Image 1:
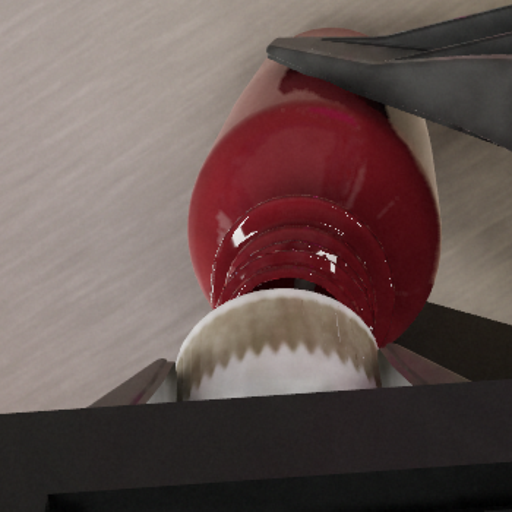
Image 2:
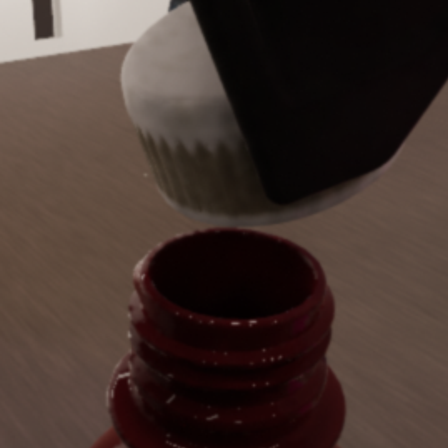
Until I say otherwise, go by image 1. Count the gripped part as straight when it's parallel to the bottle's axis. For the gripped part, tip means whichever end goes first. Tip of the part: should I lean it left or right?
Right.
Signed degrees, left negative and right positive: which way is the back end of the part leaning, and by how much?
+13°
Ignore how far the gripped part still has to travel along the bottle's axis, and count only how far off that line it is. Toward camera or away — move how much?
4 mm away from the camera.
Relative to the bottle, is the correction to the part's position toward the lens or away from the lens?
Away from the lens
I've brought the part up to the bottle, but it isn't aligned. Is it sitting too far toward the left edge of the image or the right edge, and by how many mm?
The left edge, 1 mm
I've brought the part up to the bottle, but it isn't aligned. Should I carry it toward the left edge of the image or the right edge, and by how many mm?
The right edge, 1 mm
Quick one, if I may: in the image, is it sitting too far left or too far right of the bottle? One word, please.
left
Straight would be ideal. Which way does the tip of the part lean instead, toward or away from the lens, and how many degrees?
Toward the lens, 17°
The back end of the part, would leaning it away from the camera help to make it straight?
No
